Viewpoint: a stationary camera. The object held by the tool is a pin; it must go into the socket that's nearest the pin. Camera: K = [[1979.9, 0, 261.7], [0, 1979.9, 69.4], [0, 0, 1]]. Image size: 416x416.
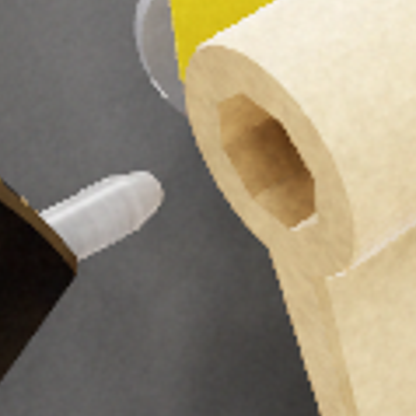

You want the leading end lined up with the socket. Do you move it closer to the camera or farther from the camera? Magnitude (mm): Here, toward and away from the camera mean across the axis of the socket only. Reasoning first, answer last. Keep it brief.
Leading end at [153, 187], socket at [266, 162]
Gap along the axis ≈ 9.0 mm
Pushed straight in, it lands at [222, 145]
Its miss has a component of 28.8 px farther from the camera
Scale that way ≈ 4.07 px/mm
Offset = 28.8 / 4.07 = 7.1 mm
=> Closer, 7.1 mm
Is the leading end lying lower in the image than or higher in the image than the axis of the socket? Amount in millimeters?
Higher, 3.9 mm
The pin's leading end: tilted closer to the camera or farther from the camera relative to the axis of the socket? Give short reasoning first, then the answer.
Leading end at [153, 187]
10 mm back along its center line: [73, 229]
If it were straight, that would be at [75, 235]
The difference has a component of 1.4 px closer to the camera
At about 3.35 px/mm, that's 1.4 / 3.35 = 0.4 mm
Its tail end leans asin(0.4 / 10) = 2° that way, so its leading end points farther from the camera
=> Farther
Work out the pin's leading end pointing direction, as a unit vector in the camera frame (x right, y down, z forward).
[0.78, -0.40, 0.48]
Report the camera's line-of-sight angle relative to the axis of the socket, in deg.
65°
